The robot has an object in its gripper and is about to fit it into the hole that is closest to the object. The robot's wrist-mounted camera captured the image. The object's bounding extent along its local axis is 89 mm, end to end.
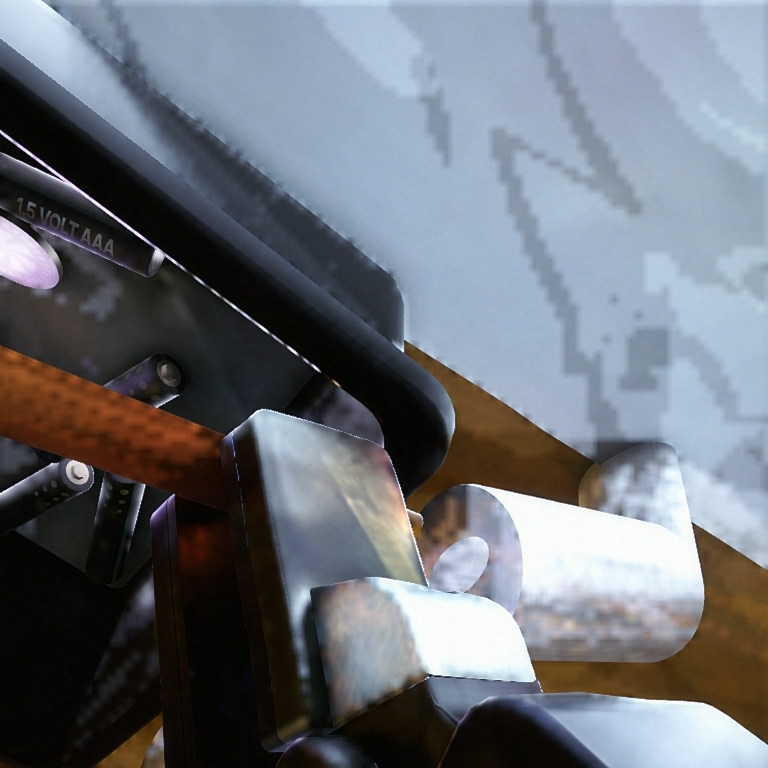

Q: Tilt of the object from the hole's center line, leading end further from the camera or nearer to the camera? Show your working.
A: If it were straight, the object would be seen about 49° from end-on
It's seen about 52° from end-on
Its back end leans 52 - 49 = 3° further from the camera, so its leading end points nearer to the camera
=> nearer
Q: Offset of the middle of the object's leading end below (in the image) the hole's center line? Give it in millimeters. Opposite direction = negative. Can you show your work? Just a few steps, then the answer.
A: Leading end at (400, 538), hole at (457, 568)
Gap along the axis ≈ 10.7 mm
Pushed straight in, it lands at (450, 546)
Its miss has a component of 21.2 px toward the top of the picture
Scale that way ≈ 6.58 px/mm
Offset = 21.2 / 6.58 = 3.2 mm
=> -3.2
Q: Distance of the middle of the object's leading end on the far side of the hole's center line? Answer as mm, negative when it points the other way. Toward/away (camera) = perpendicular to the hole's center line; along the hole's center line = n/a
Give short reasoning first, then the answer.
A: Leading end at (400, 538), hole at (457, 568)
Gap along the axis ≈ 10.7 mm
Pushed straight in, it lands at (450, 546)
Its miss has a component of 9.3 px further from the camera
Scale that way ≈ 4.6 px/mm
Offset = 9.3 / 4.6 = 2.0 mm
=> 2.0
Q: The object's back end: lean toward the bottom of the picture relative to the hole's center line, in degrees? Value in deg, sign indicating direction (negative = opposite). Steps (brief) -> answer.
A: Leading end at (400, 538)
50 mm back along its center line: (75, 419)
If it were straight, that would be at (59, 489)
The difference has a component of 72.8 px toward the top of the picture
At about 9.06 px/mm, that's 72.8 / 9.06 = 8.0 mm
Its back end leans asin(8.0 / 50) = 9° that way, so its leading end points toward the bottom of the picture
=> -9
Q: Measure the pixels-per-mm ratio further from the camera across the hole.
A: 4.7
